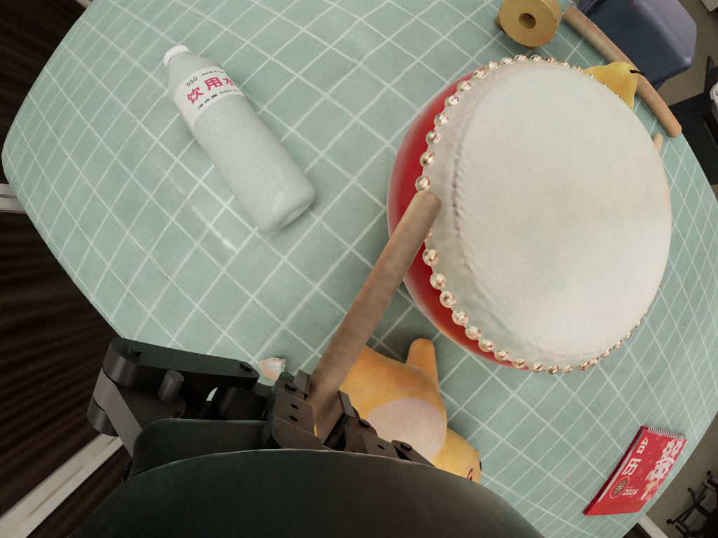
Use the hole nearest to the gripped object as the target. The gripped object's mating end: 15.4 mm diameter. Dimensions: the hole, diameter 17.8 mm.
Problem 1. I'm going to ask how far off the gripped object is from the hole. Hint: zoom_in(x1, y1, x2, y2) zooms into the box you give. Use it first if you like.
zoom_in(240, 0, 640, 400)
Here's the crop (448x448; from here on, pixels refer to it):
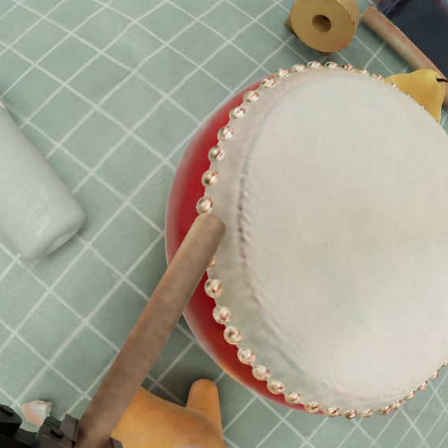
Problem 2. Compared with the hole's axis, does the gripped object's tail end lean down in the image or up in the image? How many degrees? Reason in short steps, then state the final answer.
Leading end at (214, 218)
50 mm back along its center line: (161, 313)
If it were straight, that would be at (158, 307)
The difference has a component of 4.9 px down in the image
At about 0.6 px/mm, that's 4.9 / 0.6 = 8.2 mm
Its tail end leans asin(8.2 / 50) = 9° that way, so its leading end points up in the image
Answer: down, 9°
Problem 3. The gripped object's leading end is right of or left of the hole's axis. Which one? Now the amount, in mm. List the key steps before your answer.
Leading end at (214, 218), hole at (321, 23)
Gap along the axis ≈ 242.6 mm
Pushed straight in, it lands at (330, 28)
Its miss has a component of 9.7 px right
Scale that way ≈ 1.16 px/mm
Offset = 9.7 / 1.16 = 8.4 mm
Answer: right, 8.4 mm
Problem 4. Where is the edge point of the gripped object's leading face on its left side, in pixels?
(202, 212)
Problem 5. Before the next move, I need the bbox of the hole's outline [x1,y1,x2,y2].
[312, 14, 331, 32]
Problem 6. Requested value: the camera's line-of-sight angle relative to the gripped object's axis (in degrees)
68°
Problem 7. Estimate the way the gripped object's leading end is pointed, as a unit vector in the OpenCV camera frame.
[0.50, -0.86, 0.07]
